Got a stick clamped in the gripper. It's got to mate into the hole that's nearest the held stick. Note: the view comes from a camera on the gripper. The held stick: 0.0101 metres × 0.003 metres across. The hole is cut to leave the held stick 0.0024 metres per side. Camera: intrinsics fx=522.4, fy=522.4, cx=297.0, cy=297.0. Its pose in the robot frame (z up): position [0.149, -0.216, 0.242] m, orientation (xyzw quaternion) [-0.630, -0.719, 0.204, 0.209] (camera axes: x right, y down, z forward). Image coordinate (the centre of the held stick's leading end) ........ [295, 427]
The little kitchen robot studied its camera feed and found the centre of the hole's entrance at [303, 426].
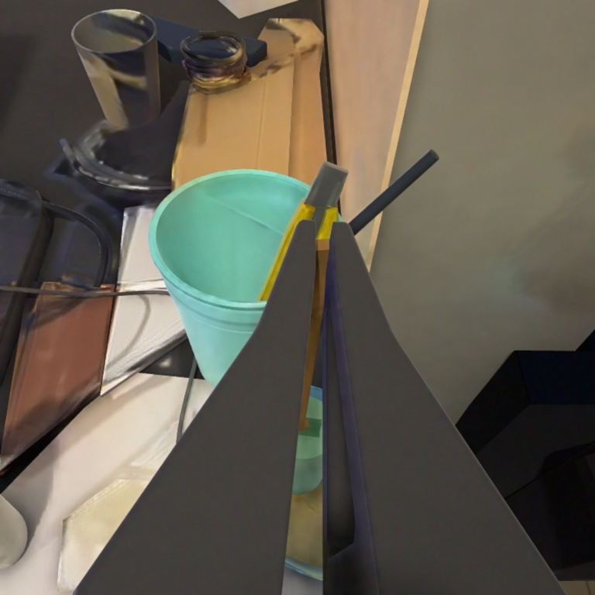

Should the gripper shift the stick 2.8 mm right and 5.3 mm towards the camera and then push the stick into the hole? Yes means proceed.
No. That move goes the wrong way. Roll the stick 15 deg clockwise, as seen from its back end. Move the stick 2.8 mm right and 5.3 mm away from the camera. Then slide it straight in.

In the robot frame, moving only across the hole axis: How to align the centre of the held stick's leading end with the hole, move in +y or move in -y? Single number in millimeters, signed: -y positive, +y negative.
-2.9

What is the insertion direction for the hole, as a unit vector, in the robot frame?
[0.00, 0.00, -1.00]

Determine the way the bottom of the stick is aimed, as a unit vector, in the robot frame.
[-0.01, 0.00, -1.00]

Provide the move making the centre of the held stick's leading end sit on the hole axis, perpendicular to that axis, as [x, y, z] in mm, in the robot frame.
[-5.3, 2.9, 0.0]

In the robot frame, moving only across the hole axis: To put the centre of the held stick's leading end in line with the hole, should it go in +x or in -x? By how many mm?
5.3 mm -x
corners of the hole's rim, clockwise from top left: [286, 414], [321, 419], [320, 437], [284, 432]
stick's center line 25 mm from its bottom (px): [298, 403]
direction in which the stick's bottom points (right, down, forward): [-0.04, 0.55, 0.83]
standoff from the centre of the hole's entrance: 11.4 mm
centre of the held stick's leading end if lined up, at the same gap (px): [304, 416]
